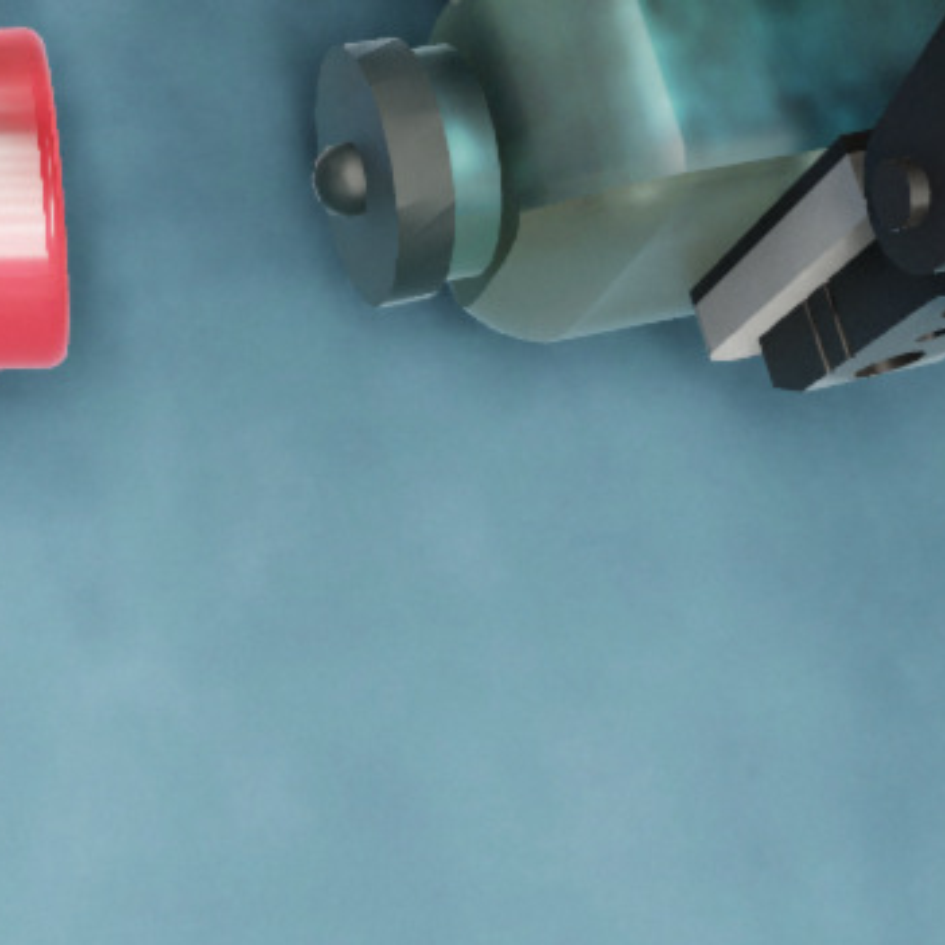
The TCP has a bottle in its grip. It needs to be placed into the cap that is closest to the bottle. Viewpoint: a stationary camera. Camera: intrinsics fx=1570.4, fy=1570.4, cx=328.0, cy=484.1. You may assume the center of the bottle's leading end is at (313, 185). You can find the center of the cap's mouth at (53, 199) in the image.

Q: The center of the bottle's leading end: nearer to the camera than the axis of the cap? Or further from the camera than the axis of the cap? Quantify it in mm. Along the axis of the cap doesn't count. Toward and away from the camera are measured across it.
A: Hard to tell from this view: somewhere between 14.0 mm nearer and 3.0 mm further. A closer look or another angle would help.

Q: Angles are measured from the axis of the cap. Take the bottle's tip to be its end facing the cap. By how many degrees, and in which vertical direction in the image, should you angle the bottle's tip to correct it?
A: 6° up

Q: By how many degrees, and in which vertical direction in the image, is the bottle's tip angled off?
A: 6° down

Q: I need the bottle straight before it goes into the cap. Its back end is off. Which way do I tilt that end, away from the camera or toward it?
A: Toward the camera.

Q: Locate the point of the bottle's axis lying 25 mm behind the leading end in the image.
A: (569, 143)

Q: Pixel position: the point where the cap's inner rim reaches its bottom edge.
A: (64, 344)

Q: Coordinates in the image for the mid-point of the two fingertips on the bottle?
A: (759, 125)

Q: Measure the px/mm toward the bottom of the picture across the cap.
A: 11.8

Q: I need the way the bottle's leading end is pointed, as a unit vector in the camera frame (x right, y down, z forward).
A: [-0.95, 0.20, -0.23]

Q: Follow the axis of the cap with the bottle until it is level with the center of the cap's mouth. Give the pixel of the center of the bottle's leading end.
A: (52, 197)
